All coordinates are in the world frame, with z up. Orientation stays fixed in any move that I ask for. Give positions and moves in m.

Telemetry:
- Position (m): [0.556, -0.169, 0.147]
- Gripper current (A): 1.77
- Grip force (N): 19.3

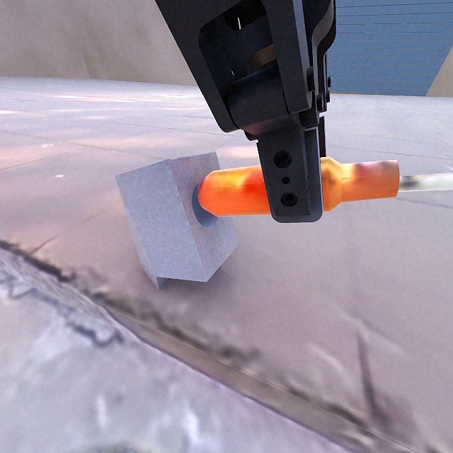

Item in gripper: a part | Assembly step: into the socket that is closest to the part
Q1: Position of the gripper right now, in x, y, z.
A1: [0.556, -0.169, 0.147]
